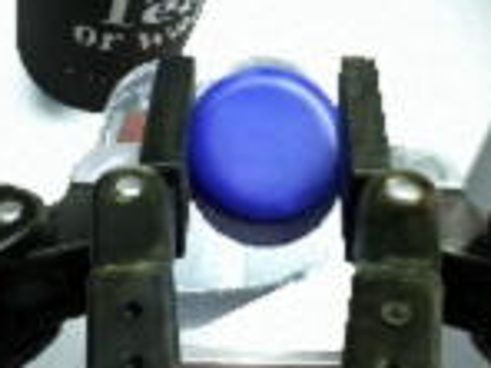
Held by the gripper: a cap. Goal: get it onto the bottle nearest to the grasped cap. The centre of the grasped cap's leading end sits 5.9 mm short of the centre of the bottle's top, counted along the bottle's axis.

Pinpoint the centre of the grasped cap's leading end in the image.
(264, 171)

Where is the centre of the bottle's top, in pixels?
(272, 109)

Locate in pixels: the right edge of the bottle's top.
(329, 113)

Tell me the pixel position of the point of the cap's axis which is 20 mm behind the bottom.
(264, 142)

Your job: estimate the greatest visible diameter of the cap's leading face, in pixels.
154 px

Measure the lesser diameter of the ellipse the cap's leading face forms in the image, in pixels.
149 px

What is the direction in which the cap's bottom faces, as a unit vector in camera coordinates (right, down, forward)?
[0.04, 0.36, 0.93]

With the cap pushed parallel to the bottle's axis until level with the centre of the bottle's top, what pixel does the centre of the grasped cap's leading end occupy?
(257, 178)

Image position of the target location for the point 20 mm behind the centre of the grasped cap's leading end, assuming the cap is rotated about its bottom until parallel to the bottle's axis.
(291, 144)

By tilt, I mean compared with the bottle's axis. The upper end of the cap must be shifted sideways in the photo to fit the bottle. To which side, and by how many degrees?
Right, 14°

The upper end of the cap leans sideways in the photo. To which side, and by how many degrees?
Left, 14°

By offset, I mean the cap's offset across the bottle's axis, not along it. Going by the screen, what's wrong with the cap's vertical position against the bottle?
It's low

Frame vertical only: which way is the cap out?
Toward the bottom

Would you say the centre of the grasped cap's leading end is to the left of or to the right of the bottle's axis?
Left
